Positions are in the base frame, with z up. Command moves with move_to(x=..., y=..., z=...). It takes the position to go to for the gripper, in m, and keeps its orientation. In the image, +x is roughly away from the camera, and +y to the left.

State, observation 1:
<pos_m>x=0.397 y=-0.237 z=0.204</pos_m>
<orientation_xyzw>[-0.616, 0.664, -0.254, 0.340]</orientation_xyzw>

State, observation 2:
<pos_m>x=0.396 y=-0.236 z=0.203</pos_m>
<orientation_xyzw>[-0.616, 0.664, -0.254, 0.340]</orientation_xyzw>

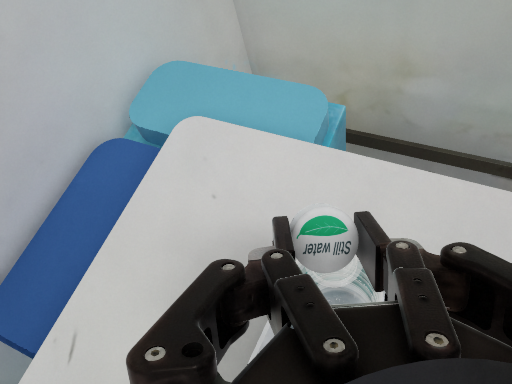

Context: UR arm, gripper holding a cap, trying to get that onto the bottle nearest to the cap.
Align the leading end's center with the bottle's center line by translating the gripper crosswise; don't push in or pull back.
move_to(x=0.393, y=-0.241, z=0.203)

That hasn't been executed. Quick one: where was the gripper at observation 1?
x=0.397 y=-0.237 z=0.204
